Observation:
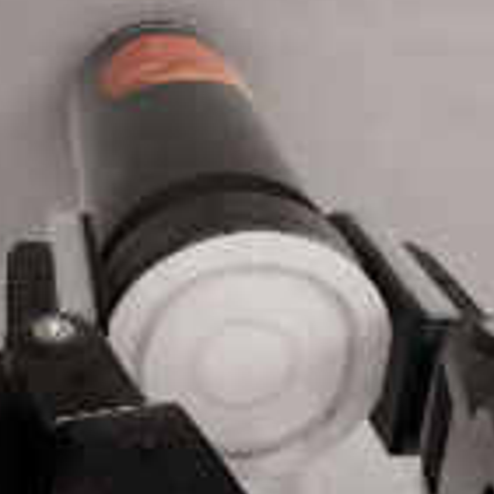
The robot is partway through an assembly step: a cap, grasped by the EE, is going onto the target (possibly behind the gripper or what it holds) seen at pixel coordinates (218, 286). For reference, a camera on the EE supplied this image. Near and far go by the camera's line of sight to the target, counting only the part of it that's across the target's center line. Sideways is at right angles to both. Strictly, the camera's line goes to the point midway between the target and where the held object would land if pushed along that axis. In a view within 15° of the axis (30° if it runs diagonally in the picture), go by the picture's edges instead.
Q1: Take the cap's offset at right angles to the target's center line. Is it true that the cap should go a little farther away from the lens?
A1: Yes
